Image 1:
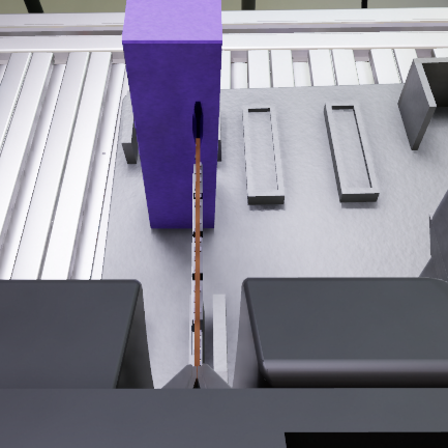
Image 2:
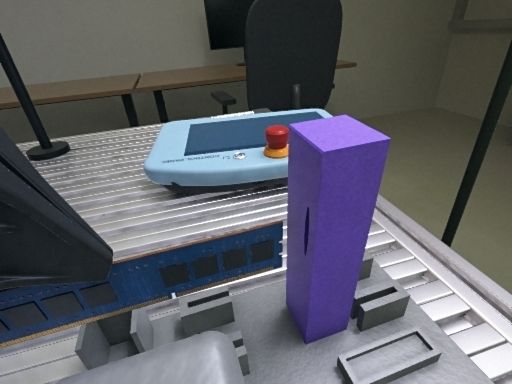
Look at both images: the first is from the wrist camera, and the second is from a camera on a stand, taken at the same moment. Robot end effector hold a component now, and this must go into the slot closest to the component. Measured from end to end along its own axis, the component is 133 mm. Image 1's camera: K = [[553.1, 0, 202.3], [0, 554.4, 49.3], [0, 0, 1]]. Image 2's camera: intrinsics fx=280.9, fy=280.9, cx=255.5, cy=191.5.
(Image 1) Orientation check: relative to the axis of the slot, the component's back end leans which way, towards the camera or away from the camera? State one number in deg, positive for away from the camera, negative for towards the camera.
0
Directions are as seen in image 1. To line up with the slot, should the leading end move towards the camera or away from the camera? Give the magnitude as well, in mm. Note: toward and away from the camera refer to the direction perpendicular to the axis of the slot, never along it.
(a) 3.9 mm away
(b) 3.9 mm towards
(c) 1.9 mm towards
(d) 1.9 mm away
b
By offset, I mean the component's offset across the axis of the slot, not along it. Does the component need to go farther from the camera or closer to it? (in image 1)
Closer to the camera, by 3.9 mm.
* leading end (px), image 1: (198, 161)
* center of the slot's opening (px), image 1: (197, 126)
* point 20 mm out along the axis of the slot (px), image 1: (197, 172)
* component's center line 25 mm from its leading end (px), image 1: (197, 225)
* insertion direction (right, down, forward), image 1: [0.00, -0.74, 0.67]
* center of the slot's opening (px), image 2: (306, 232)
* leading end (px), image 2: (282, 245)
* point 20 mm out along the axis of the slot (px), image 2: (268, 242)
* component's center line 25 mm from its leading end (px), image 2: (232, 258)
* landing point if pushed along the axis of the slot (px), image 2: (306, 238)
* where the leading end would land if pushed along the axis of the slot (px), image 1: (198, 131)
